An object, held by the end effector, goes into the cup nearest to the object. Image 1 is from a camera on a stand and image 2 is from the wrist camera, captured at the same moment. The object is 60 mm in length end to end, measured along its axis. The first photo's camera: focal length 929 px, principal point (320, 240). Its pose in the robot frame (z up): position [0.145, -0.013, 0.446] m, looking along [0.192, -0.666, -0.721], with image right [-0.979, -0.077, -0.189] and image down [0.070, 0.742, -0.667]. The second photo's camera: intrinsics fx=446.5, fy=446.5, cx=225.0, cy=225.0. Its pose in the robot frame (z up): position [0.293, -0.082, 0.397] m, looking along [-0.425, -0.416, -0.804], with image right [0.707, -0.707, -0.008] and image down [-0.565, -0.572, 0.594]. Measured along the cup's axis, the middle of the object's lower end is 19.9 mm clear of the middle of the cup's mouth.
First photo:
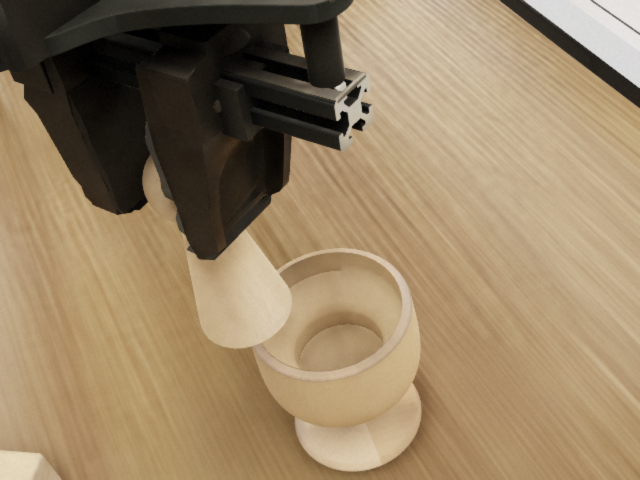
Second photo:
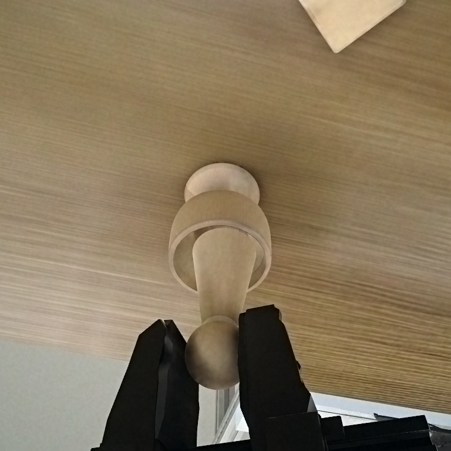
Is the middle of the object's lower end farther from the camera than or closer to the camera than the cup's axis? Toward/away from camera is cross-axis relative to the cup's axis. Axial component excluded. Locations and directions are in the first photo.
Closer
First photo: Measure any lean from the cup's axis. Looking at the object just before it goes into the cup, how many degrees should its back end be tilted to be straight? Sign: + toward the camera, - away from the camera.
-2°
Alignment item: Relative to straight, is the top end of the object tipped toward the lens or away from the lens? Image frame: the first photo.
The top end is tipped 2° toward the lens.
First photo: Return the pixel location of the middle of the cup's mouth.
(328, 309)
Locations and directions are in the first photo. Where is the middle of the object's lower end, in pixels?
(245, 308)
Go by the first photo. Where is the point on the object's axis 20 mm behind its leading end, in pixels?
(224, 262)
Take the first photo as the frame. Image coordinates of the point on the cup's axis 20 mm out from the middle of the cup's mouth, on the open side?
(314, 264)
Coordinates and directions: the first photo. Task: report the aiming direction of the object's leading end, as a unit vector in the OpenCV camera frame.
[0.20, 0.63, 0.75]
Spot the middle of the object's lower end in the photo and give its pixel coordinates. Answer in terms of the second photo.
(224, 253)
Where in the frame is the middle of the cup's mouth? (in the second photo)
(219, 262)
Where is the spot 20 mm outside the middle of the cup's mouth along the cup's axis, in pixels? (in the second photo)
(218, 293)
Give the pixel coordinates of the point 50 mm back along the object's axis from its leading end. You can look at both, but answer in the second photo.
(218, 355)
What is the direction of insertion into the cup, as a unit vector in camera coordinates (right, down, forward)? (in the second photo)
[0.01, -0.59, 0.80]
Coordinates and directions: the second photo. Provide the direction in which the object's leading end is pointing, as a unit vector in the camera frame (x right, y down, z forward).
[0.03, -0.56, 0.82]
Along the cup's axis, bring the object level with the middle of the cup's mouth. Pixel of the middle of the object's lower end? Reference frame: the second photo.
(224, 223)
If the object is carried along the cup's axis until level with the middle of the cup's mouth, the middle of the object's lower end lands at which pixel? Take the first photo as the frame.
(263, 352)
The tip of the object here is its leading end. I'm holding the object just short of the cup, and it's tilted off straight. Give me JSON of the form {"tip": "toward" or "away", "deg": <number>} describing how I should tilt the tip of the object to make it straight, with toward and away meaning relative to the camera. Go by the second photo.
{"tip": "toward", "deg": 2}
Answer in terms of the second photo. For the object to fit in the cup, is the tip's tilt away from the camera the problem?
Yes
